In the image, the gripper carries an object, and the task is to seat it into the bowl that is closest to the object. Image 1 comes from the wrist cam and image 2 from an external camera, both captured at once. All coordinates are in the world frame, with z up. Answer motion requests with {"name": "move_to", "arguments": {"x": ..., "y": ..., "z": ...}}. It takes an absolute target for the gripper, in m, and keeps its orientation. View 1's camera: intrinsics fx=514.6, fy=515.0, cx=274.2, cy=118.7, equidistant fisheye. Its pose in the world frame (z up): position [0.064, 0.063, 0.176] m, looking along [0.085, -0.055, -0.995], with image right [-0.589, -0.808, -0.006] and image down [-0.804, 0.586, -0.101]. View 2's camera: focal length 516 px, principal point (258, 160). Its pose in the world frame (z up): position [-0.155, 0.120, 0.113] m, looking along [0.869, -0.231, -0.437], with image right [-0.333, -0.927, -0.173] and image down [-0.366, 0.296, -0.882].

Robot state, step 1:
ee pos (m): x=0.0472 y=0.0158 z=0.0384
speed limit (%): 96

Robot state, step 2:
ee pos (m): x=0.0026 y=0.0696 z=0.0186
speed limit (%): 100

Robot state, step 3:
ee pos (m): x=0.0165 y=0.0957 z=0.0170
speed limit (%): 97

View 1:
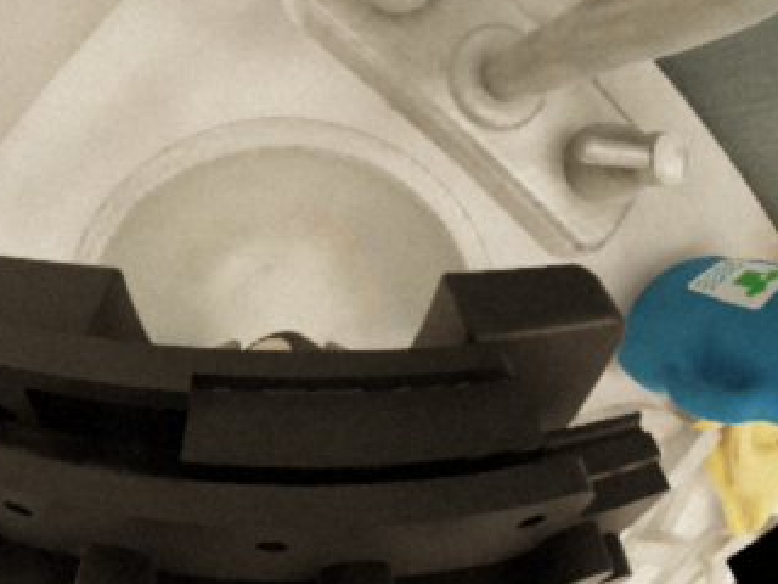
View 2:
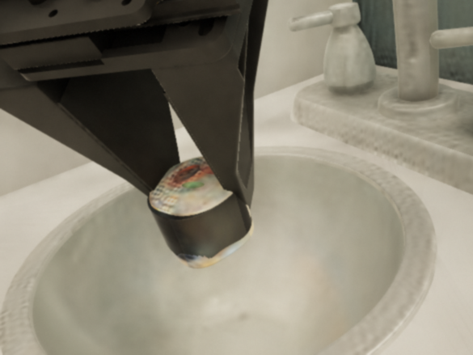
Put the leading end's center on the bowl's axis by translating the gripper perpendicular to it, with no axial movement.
{"name": "move_to", "arguments": {"x": 0.0230, "y": 0.0932, "z": 0.0170}}

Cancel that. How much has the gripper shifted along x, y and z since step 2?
x=0.0139 y=0.0261 z=-0.0016
